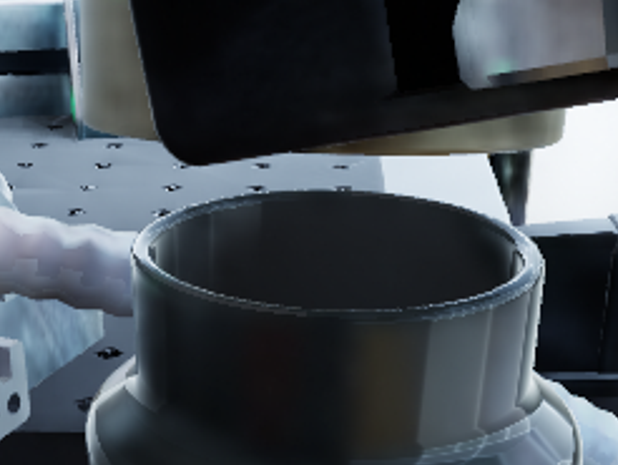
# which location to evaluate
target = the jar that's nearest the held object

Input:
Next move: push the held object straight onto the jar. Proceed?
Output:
No. Swing the held object's top 8.0° nearer to the camera, pivoting on its lower end. Move the held object 2 mm to the right and 5 mm further from the camera. Then guide it straight on.
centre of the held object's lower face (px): (316, 129)
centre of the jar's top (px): (333, 240)
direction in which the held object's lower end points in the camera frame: [-0.02, 0.92, 0.39]
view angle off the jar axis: 72.3°
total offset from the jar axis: 6 mm
